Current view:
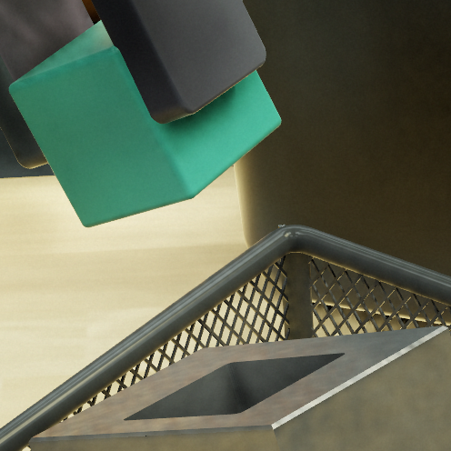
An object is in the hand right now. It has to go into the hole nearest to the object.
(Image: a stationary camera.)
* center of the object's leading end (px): (184, 177)
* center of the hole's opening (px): (234, 386)
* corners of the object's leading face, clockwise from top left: (82, 231), (175, 156), (286, 122), (193, 200)
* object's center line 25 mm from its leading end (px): (107, 34)
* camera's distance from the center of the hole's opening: 35.0 cm
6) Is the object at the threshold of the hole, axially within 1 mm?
no
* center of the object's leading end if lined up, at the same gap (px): (169, 176)
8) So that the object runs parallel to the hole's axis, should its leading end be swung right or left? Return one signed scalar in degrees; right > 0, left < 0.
-11
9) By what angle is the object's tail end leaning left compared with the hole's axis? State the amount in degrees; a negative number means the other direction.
11
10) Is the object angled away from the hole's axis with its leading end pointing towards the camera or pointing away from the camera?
away
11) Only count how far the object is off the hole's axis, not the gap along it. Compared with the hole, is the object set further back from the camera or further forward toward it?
Further forward
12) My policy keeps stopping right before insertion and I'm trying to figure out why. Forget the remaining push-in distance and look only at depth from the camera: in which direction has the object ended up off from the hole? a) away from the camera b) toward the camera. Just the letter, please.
b
